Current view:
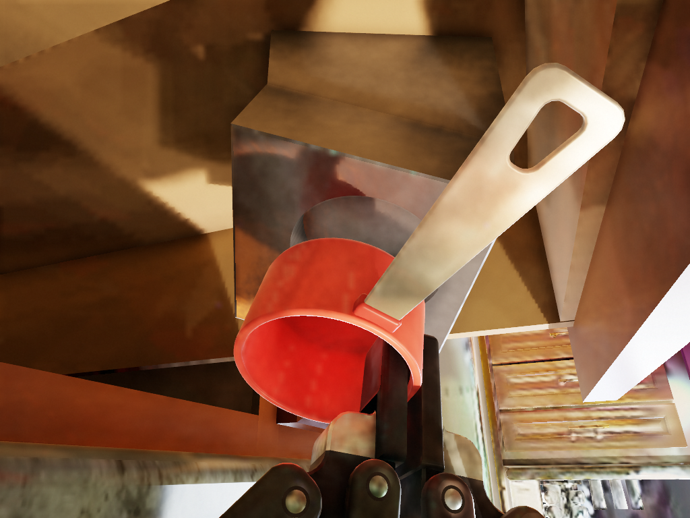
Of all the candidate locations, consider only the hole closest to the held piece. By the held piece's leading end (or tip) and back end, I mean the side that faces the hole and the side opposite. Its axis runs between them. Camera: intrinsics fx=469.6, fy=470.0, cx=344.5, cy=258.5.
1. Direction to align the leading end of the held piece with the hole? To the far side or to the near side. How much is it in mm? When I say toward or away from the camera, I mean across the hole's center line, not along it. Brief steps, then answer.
Leading end at (344, 295), hole at (365, 262)
Gap along the axis ≈ 22.6 mm
Pushed straight in, it lands at (359, 250)
Its miss has a component of 8.8 px to the near side
Scale that way ≈ 2.03 px/mm
Offset = 8.8 / 2.03 = 4.3 mm
Final answer: far side, 4.3 mm

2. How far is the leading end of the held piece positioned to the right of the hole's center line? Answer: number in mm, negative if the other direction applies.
-3.2
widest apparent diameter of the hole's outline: 158 px
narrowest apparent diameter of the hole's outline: 115 px
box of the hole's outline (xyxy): [290, 195, 445, 315]
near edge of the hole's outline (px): (385, 200)
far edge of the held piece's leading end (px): (330, 340)
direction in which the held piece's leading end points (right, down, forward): [0.17, -0.66, 0.73]
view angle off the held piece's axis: 47°
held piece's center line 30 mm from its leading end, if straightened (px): (319, 371)
